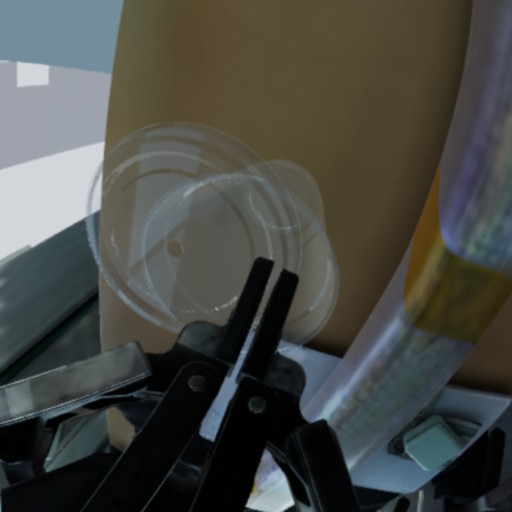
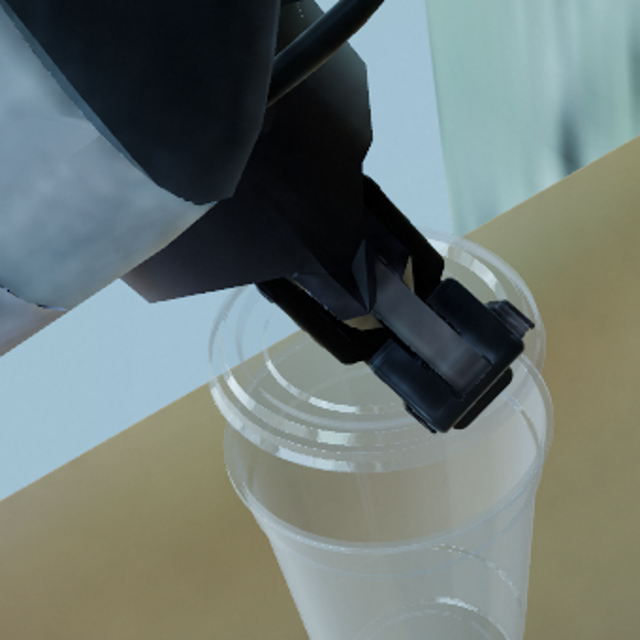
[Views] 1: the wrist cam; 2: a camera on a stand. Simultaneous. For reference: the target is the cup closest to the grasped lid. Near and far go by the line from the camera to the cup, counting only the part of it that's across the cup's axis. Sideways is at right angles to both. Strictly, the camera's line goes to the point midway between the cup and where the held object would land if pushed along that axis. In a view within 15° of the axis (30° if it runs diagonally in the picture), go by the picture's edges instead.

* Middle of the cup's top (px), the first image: (230, 279)
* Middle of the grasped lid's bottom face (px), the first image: (183, 240)
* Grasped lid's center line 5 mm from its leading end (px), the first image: (177, 245)
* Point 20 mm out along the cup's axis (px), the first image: (212, 306)
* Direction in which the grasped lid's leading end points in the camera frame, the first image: [0.36, -0.33, 0.87]
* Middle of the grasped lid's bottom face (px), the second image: (375, 348)
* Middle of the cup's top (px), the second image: (387, 425)
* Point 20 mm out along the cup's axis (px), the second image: (379, 372)
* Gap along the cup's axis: 5.1 mm
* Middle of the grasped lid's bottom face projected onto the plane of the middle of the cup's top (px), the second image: (377, 361)
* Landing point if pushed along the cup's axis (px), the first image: (188, 235)
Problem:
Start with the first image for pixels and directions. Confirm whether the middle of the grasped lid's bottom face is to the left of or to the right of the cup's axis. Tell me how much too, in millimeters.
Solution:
Left, 25.4 mm
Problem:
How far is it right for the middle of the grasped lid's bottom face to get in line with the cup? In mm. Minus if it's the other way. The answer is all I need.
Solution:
25.4
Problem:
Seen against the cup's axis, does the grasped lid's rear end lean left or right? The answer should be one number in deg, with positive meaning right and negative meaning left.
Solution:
1
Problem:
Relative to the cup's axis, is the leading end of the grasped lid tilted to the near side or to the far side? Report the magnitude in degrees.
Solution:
Far side, 2°
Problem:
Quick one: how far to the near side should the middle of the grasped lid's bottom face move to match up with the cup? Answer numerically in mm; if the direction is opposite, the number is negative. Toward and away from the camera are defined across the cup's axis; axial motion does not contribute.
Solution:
-3.7
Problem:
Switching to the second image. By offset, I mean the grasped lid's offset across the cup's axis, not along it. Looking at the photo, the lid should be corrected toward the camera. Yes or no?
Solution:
Yes
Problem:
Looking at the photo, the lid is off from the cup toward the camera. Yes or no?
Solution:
No
